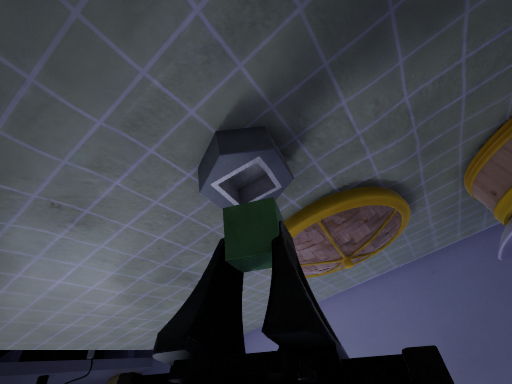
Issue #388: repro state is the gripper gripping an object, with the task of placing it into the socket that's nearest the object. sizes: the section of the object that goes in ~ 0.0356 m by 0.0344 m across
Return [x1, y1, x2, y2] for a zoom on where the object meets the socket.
[140, 70, 360, 290]
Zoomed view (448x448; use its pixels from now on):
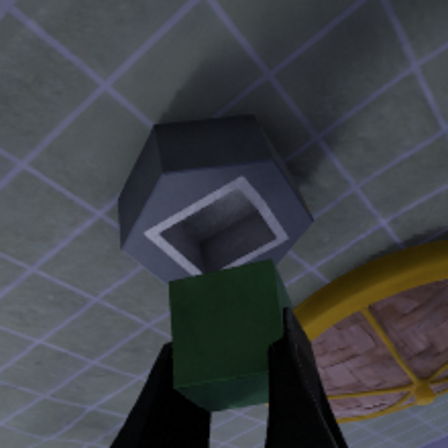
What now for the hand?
Swing the object's tail end 9° right and 9° towards the camera, pivoting on its leading end. Turn it 11° counterclockwise, as seen from its tail end. Move the object 0.8 mm right and 8.9 mm away from the camera. Then push it straight in.
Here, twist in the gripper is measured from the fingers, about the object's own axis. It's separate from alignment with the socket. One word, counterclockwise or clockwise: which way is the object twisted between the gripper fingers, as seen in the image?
clockwise
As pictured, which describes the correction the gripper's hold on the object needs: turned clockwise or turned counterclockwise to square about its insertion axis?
It needs to be turned counterclockwise.
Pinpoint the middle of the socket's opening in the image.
(221,235)
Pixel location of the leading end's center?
(234,290)
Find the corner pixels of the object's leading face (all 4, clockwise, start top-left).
(167,280), (272,256), (292,300), (203,319)
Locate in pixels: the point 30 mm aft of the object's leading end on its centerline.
(242,375)
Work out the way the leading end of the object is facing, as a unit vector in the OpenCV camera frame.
[-0.09, -0.84, 0.54]
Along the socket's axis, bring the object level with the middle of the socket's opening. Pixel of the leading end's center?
(215,221)
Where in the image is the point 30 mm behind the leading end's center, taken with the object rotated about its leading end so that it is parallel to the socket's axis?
(255,367)
